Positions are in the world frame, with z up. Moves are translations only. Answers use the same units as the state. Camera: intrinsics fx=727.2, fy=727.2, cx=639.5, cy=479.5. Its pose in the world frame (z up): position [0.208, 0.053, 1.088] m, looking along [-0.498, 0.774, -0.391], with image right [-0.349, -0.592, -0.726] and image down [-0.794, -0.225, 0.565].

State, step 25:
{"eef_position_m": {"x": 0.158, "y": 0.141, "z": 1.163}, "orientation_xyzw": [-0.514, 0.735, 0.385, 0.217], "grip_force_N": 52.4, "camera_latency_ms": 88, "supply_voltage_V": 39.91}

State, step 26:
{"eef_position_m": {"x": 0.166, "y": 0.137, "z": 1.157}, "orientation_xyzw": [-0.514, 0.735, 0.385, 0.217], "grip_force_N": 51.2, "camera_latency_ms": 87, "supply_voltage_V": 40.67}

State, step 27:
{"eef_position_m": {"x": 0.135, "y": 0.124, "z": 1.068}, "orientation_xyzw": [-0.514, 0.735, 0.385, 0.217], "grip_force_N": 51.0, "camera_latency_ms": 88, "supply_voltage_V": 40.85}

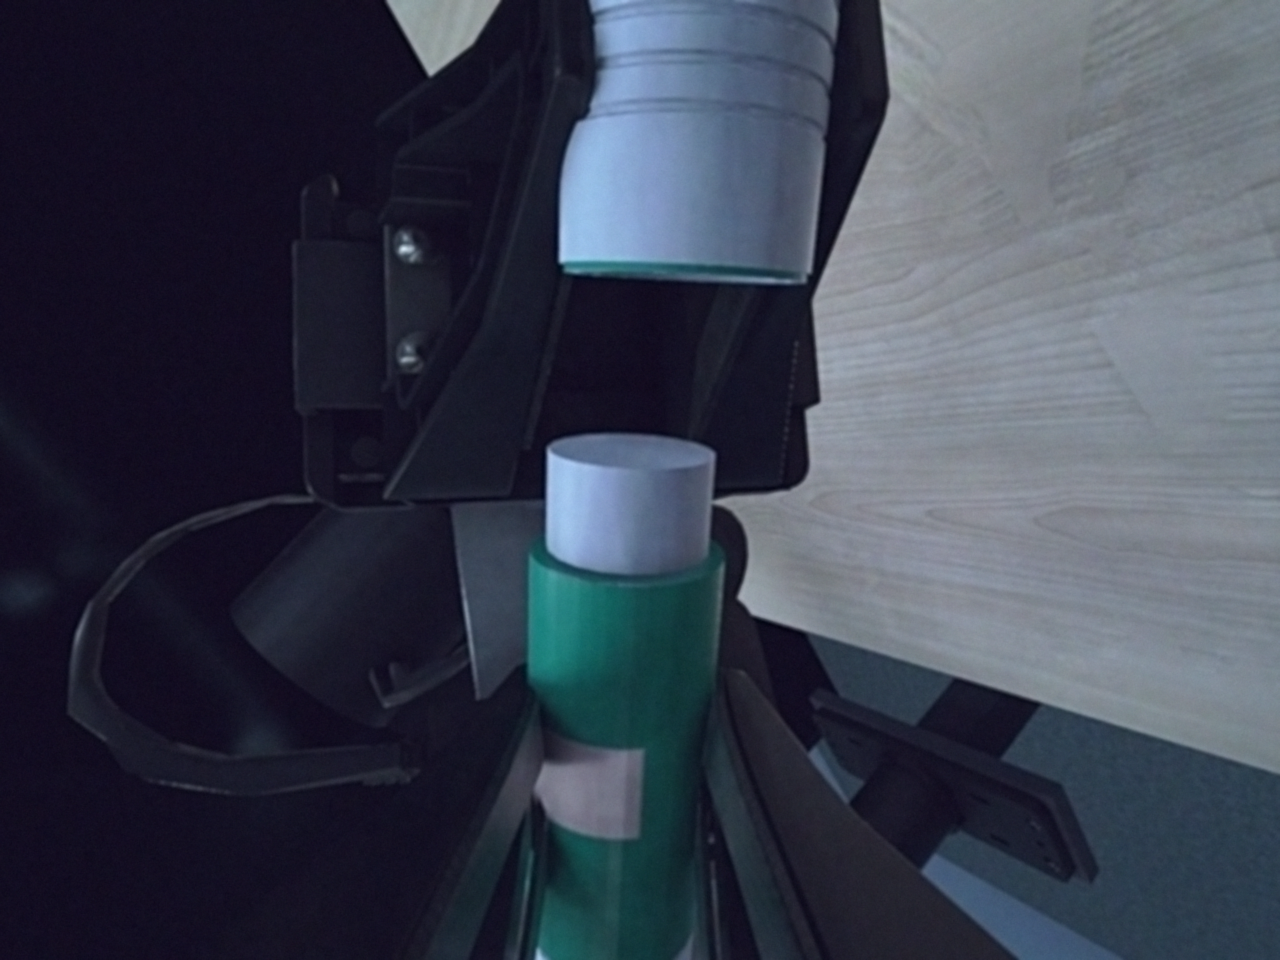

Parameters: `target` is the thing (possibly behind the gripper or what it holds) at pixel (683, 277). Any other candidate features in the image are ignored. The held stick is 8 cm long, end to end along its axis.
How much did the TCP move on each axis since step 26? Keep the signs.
{"x": -0.031, "y": -0.013, "z": -0.089}
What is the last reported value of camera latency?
88 ms
